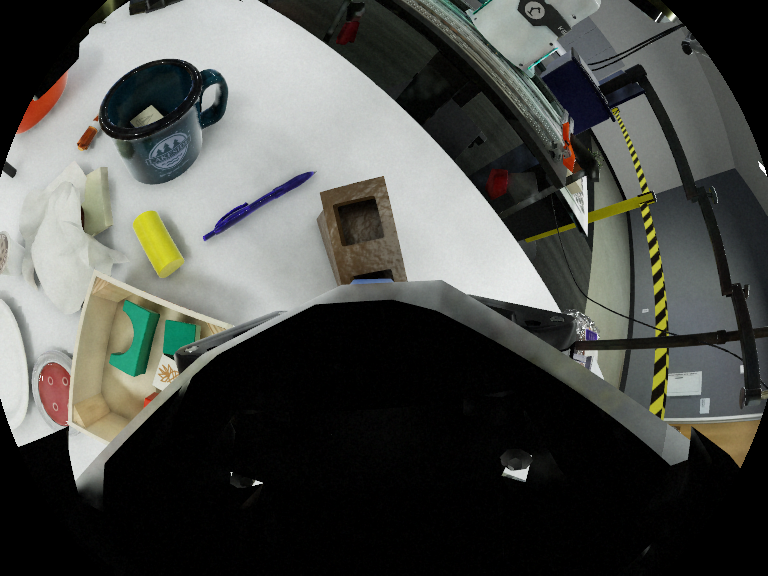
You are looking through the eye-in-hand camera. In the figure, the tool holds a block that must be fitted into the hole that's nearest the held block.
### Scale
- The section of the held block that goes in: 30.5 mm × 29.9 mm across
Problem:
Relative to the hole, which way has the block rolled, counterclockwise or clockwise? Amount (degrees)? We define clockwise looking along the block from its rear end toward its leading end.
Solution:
10.3 degrees clockwise

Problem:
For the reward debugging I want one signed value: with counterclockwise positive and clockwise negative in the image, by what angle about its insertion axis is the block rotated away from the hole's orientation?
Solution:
-10.3°

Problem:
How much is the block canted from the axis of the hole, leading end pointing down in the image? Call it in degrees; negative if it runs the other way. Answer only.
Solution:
5.3

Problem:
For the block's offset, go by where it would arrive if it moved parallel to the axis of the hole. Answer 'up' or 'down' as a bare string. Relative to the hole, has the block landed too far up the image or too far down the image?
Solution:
down

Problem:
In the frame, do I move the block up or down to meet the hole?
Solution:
up
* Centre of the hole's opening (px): [375, 293]
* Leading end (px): [373, 298]
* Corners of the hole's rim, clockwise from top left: [349, 277], [391, 267], [400, 309], [359, 317]
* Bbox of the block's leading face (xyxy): [352, 277, 393, 319]
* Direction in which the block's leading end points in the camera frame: [-0.03, -0.10, 0.99]

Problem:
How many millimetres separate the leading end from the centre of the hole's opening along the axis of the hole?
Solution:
Unclear from nearly end-on: roughly 3 to 26 mm. A side view would settle it.
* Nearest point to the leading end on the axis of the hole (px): [374, 296]
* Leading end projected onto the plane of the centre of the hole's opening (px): [374, 295]
